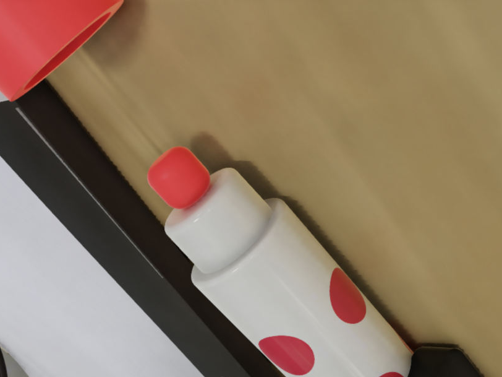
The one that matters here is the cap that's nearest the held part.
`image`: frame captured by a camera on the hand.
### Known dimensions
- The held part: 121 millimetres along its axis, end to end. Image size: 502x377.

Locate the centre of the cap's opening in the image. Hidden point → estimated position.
[67, 51]
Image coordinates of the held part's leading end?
[160, 158]
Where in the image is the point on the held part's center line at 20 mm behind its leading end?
[258, 263]
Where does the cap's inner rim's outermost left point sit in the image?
[23, 90]
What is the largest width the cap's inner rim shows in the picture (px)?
117
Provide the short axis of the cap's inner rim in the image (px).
9
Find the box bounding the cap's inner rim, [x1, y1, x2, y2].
[23, 11, 110, 90]
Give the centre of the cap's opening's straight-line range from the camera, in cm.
7.5 cm
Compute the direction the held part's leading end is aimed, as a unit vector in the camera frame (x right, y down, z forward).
[-0.62, -0.70, -0.35]
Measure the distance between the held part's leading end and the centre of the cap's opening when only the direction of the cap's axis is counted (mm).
16.5
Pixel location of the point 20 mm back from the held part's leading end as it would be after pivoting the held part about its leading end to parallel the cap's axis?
[258, 263]
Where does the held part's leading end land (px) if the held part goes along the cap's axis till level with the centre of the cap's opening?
[65, 55]
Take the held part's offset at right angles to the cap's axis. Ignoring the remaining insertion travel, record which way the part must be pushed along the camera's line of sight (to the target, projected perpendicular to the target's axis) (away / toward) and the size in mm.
Toward, 3.1 mm
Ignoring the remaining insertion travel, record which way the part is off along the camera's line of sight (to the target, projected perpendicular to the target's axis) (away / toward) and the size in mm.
Away, 3.1 mm
